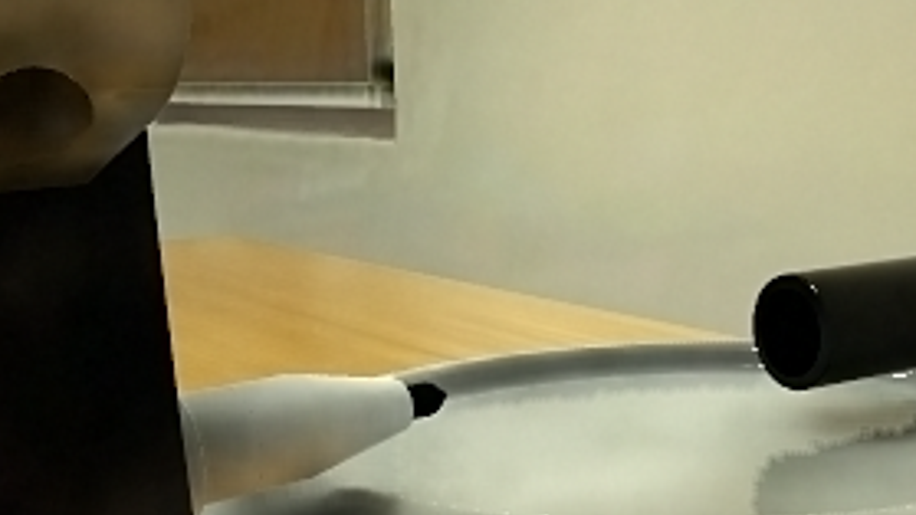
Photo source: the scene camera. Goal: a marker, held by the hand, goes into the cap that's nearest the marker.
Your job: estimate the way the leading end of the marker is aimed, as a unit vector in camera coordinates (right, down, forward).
[0.74, -0.22, 0.64]

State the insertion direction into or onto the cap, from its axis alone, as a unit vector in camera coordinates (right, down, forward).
[0.78, -0.18, 0.60]

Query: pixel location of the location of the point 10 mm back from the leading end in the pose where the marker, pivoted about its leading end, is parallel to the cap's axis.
x=319, y=415

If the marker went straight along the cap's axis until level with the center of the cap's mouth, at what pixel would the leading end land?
x=803, y=334

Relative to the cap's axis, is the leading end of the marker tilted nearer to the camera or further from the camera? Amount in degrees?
3 degrees further

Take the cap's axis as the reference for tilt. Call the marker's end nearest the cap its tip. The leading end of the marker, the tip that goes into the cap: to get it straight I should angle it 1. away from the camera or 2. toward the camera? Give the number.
2

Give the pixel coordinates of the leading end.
x=447, y=394

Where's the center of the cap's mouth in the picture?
x=789, y=333

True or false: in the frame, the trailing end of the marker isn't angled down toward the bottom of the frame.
False

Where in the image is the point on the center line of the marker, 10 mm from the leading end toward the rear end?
x=324, y=421

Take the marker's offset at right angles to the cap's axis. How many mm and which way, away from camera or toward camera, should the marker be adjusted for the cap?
1.7 mm away from the camera.

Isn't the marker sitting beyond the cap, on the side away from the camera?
No

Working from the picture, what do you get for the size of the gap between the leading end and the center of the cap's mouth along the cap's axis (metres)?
0.0341
